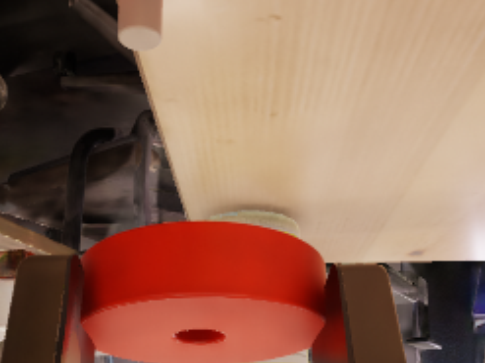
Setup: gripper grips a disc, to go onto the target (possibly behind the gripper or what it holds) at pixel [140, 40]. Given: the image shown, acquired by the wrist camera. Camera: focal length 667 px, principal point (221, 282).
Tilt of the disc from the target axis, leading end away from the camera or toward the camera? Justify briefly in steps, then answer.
If it were straight, the disc would be seen about 77° from end-on
It's seen about 69° from end-on
Its tail end leans 77 - 69 = 8° toward the camera, so its leading end points away from the camera
Answer: away
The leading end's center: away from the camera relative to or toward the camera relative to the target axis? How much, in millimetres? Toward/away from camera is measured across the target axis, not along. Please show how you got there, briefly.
Leading end at (202, 272), target at (140, 40)
Gap along the axis ≈ 35.9 mm
Pushed straight on, it lands at (202, 56)
Its miss has a component of 13.7 px away from the camera
Scale that way ≈ 3.46 px/mm
Offset = 13.7 / 3.46 = 4.0 mm
Answer: away, 4.0 mm
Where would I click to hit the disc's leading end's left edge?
(78, 270)
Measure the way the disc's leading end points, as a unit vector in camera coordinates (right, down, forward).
[-0.02, -0.94, 0.35]
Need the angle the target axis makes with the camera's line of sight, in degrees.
58 degrees
